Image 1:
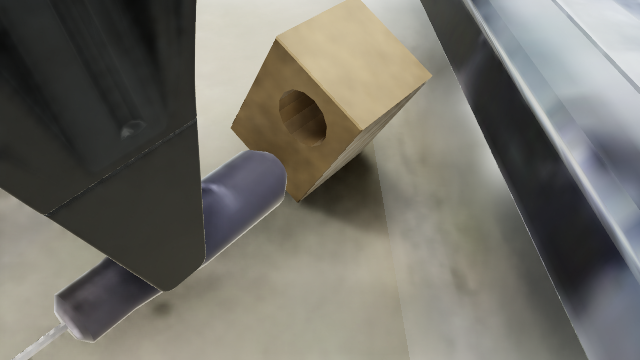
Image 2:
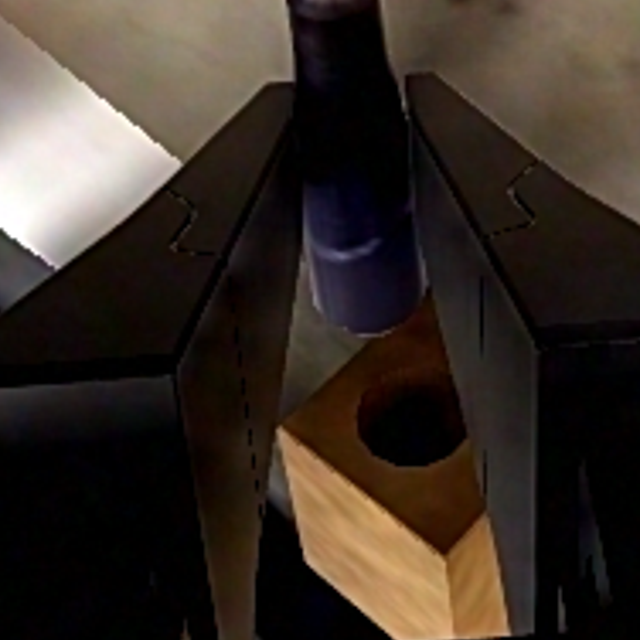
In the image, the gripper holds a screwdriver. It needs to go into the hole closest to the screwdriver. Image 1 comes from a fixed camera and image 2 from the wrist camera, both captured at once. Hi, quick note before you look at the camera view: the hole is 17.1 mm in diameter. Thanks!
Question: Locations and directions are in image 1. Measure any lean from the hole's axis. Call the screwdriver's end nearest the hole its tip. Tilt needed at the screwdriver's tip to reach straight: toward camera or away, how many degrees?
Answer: Away, 1.7°
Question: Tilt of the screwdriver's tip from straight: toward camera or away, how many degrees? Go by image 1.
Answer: Toward, 1.7°
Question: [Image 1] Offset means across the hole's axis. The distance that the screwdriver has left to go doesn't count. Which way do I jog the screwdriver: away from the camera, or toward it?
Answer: away
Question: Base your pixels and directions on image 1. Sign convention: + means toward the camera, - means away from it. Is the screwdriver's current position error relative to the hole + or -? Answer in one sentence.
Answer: The error is +.
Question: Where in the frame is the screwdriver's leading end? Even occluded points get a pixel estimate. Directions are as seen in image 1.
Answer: [273, 168]
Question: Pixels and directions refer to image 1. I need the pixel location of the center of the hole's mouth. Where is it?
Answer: [302, 118]
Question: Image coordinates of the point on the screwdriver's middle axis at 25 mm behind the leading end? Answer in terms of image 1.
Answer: [196, 226]
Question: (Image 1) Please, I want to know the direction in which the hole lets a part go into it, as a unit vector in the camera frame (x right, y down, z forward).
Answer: [0.63, -0.51, 0.59]
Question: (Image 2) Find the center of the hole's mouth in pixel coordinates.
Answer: [414, 414]
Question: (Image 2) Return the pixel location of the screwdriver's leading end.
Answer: [372, 310]
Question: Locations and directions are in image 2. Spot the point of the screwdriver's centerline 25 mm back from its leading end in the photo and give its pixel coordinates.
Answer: [356, 178]
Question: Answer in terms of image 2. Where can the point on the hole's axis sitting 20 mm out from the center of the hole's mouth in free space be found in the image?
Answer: [403, 322]
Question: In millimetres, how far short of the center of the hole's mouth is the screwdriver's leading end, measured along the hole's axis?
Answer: 18 mm
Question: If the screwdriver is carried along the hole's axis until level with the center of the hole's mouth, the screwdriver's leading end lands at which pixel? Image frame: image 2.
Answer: [383, 390]
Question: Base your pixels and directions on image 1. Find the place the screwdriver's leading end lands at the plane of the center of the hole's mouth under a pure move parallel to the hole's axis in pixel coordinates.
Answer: [317, 136]
